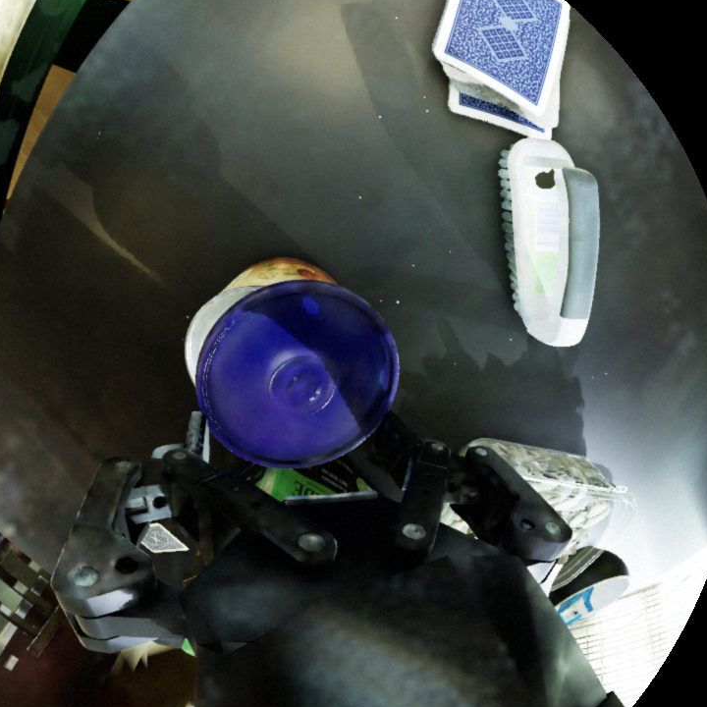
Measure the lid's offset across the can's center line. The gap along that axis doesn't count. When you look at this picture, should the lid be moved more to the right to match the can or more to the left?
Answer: left
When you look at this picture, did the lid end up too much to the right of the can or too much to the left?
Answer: right
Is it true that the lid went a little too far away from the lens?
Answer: No
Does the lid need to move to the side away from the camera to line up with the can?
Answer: Yes
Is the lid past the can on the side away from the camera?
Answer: No
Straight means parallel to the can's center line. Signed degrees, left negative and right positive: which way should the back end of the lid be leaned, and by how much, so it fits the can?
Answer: -17°
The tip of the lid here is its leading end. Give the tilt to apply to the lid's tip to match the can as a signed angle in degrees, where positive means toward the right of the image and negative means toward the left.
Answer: +17°
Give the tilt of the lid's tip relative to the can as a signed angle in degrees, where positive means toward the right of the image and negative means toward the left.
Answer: -17°
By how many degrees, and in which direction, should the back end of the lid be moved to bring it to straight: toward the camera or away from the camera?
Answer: 12°, away from the camera
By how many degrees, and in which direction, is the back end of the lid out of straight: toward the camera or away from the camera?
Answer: 12°, toward the camera
